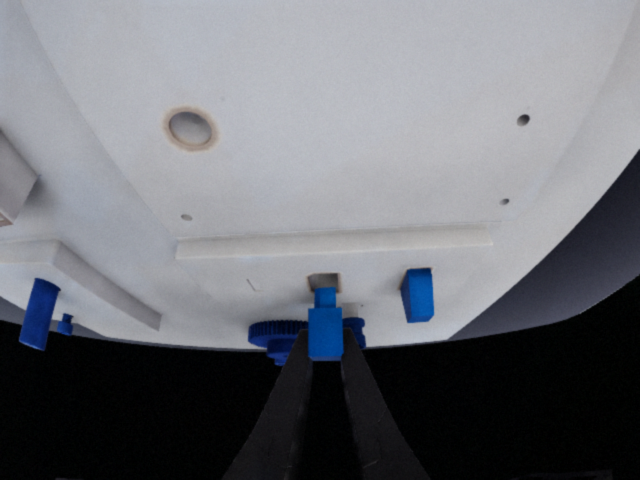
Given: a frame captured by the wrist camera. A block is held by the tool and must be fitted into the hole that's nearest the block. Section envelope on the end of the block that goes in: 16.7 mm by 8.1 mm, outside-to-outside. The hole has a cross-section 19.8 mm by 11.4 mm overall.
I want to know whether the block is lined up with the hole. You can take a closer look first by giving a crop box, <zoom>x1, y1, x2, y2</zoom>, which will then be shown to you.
<zoom>240, 220, 390, 370</zoom>
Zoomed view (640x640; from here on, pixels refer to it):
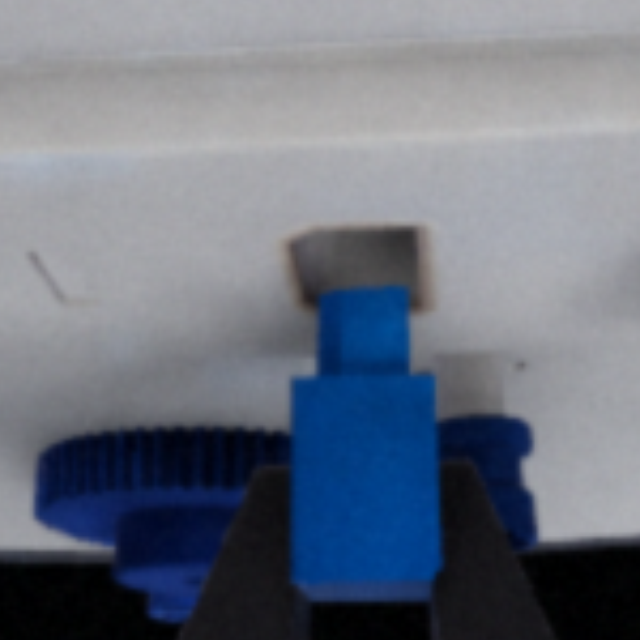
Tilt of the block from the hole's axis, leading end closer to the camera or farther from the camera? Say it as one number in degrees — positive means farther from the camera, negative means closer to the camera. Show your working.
If it were straight, the block would be seen about 69° from end-on
It's seen about 73° from end-on
Its tail end leans 73 - 69 = 4° farther from the camera, so its leading end points closer to the camera
=> -4
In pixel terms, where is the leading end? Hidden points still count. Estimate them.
(362, 314)
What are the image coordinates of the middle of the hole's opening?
(358, 274)
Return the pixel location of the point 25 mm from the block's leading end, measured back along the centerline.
(366, 583)
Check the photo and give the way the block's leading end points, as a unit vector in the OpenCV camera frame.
[-0.01, -0.89, 0.45]
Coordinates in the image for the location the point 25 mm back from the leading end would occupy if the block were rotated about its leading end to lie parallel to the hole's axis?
(367, 580)
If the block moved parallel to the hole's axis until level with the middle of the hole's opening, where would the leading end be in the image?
(361, 275)
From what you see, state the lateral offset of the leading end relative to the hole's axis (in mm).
0.5 mm
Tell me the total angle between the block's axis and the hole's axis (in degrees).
4°
